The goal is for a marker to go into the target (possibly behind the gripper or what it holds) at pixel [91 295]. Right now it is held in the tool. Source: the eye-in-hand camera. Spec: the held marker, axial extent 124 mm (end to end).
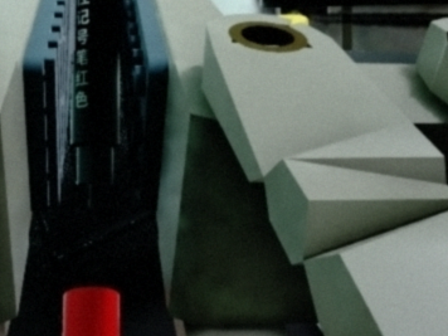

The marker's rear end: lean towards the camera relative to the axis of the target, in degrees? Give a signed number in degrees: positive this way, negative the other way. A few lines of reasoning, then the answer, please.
Leading end at (94, 210)
30 mm back along its center line: (95, 50)
If it were straight, that would be at (96, 79)
The difference has a component of 39.0 px closer to the camera
At about 3.18 px/mm, that's 39.0 / 3.18 = 12.3 mm
Its rear end leans asin(12.3 / 30) = 24° that way, so its leading end points farther from the camera
Answer: 24

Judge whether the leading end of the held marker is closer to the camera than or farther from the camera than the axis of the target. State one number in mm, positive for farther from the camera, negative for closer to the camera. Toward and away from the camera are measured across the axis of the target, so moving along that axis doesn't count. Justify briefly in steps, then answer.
Leading end at (94, 210), target at (91, 295)
Gap along the axis ≈ 12.9 mm
Pushed straight in, it lands at (93, 284)
Its miss has a component of 11.4 px closer to the camera
Scale that way ≈ 1.9 px/mm
Offset = 11.4 / 1.9 = 6.0 mm
Answer: -6.0

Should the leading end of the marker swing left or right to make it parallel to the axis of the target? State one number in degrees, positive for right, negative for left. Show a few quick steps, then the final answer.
Leading end at (94, 210)
30 mm back along its center line: (95, 50)
If it were straight, that would be at (96, 79)
The difference has a component of 1.5 px left
At about 4.88 px/mm, that's 1.5 / 4.88 = 0.3 mm
Its rear end leans asin(0.3 / 30) = 1° that way, so its leading end points right
Answer: -1
